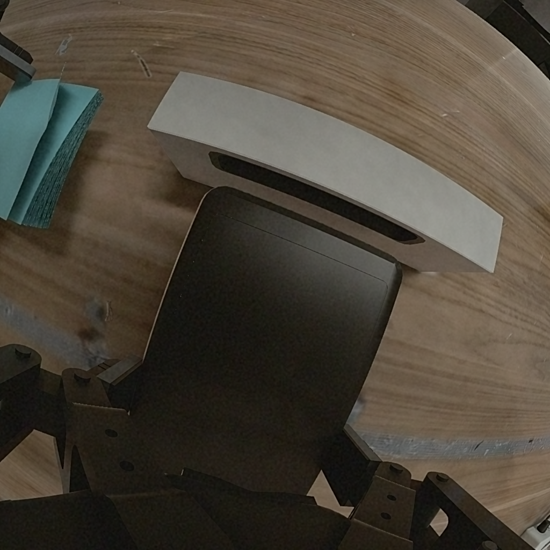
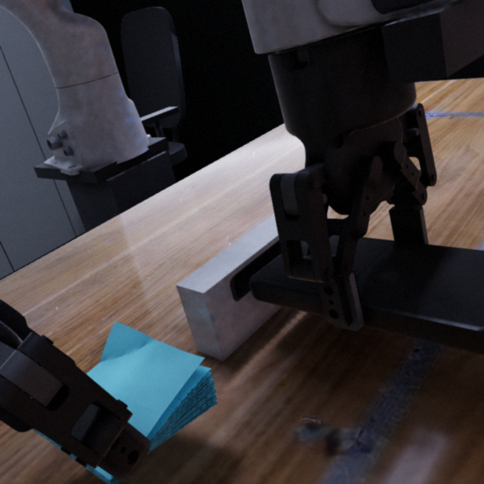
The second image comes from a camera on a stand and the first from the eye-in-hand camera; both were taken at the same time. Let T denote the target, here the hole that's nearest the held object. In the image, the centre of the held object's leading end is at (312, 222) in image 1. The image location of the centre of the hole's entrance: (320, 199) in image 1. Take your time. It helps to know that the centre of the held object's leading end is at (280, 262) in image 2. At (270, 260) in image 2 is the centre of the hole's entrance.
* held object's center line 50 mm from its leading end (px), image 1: (266, 343)
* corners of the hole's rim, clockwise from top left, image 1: (216, 152), (422, 238), (399, 242), (221, 170)
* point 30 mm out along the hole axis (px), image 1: (295, 270)
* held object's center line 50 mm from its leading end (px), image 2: (335, 272)
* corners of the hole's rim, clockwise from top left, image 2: (232, 278), (299, 224), (303, 245), (237, 300)
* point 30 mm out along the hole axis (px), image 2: (301, 267)
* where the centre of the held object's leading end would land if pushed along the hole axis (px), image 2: (270, 260)
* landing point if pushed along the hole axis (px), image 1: (321, 199)
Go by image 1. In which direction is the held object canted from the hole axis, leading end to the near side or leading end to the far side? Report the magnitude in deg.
far side, 3°
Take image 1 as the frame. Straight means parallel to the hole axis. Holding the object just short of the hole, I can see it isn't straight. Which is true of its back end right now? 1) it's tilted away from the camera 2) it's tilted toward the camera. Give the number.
2
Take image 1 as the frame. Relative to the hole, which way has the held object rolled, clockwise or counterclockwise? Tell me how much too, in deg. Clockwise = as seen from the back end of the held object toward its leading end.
clockwise, 1°
